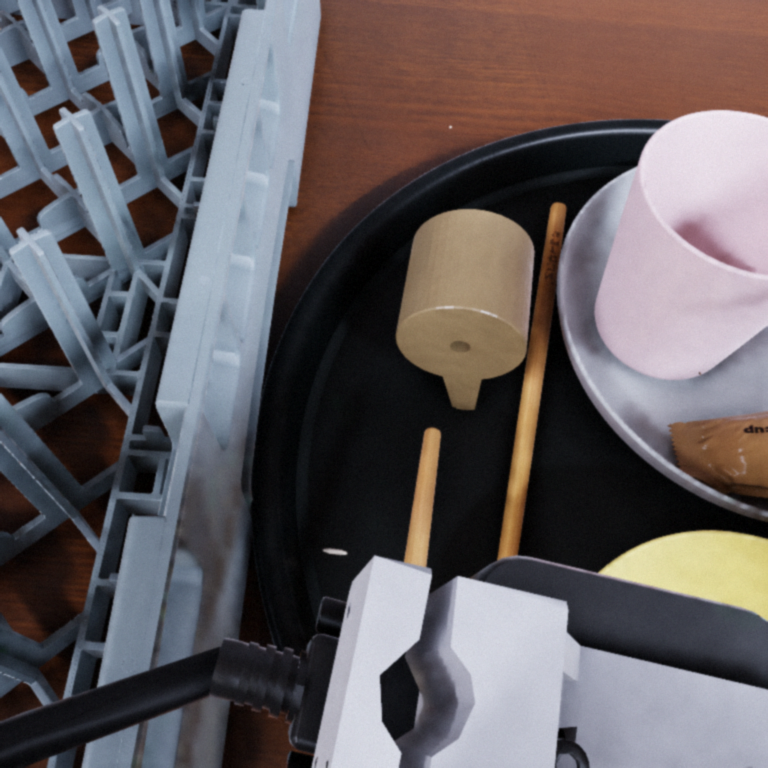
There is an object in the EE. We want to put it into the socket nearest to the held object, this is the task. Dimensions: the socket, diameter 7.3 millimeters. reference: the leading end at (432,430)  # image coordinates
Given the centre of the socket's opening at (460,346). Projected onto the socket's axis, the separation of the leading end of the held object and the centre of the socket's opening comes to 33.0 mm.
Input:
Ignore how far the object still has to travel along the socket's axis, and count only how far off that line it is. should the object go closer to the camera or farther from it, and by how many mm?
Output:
closer to the camera, 2 mm
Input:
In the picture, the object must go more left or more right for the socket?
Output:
More right
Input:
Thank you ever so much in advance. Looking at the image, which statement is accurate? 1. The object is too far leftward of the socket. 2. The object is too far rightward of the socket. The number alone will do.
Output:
1
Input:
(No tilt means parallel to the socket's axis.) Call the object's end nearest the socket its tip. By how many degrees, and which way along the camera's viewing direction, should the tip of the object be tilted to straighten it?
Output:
7° toward the camera
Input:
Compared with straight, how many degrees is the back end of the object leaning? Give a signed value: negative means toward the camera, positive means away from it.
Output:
-7°
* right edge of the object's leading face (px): (441,431)
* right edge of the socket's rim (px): (470,348)
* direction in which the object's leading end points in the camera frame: [0.15, -0.79, 0.60]
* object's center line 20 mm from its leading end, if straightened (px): (424,486)
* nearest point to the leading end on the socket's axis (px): (449,430)
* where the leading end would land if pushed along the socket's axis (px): (444,348)
